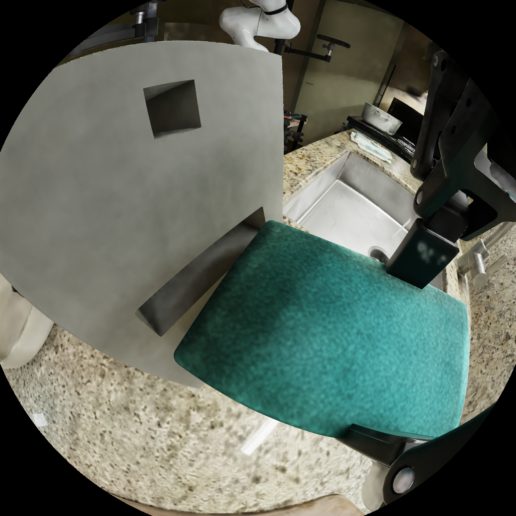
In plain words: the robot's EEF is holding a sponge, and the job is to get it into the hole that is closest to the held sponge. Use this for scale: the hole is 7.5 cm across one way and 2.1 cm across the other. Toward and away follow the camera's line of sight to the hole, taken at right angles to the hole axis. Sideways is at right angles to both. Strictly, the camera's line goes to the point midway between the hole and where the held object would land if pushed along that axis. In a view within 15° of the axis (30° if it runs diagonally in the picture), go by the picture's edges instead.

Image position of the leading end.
[229, 283]
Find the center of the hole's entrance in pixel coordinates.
[215, 263]
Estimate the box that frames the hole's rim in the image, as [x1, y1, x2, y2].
[138, 209, 267, 335]
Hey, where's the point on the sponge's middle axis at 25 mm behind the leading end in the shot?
[286, 310]
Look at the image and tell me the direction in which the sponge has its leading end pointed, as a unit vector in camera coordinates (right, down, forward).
[-0.89, -0.37, 0.26]
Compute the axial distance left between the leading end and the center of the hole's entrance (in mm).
9.4
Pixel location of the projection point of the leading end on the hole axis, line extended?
[231, 273]
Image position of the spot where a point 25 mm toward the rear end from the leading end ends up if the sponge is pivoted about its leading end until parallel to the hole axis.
[282, 316]
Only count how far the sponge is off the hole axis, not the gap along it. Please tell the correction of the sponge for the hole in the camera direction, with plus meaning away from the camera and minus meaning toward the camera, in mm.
-2.7 mm
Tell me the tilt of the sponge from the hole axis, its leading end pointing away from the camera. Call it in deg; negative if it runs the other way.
-10
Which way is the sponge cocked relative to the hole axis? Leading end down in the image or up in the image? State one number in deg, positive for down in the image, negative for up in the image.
6
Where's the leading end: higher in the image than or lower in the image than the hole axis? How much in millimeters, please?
4.1 mm lower
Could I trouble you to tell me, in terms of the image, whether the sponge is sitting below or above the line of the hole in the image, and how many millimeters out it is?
Below, 4.1 mm
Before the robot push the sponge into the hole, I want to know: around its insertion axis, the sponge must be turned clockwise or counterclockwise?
Clockwise
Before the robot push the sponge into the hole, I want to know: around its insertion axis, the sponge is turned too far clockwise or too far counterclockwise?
Too far counterclockwise
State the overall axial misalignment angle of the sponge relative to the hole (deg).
12
